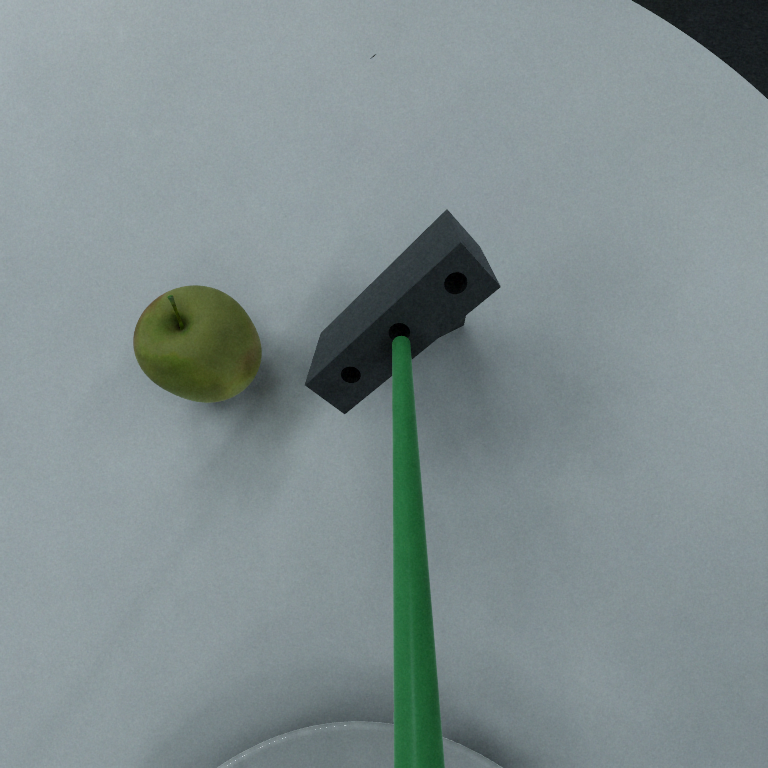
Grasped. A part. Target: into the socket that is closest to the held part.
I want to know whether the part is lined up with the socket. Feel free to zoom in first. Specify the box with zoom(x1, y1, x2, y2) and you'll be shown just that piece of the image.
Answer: zoom(340, 280, 440, 380)
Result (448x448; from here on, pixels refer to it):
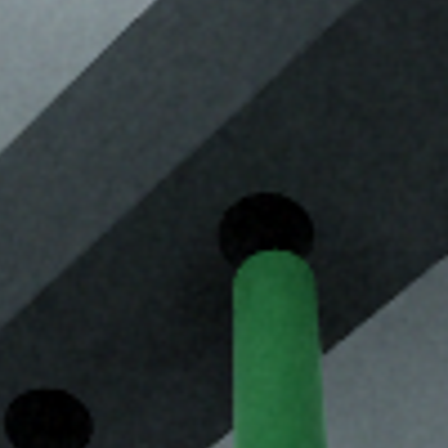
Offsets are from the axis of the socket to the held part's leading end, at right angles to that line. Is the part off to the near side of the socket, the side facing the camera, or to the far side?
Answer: far
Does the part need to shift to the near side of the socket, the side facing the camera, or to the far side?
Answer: near
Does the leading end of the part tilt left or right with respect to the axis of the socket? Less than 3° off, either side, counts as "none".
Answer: none
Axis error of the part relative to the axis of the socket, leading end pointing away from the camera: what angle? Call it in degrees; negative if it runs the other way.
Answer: 2
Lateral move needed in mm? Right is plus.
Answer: -0.8 mm
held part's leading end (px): (274, 286)
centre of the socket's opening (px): (265, 236)
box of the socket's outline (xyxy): [217, 192, 314, 277]
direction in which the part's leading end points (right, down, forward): [0.01, -0.55, 0.83]
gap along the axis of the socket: 5.2 mm
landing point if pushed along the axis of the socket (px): (273, 260)
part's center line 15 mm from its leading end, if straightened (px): (275, 371)
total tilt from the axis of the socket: 2°
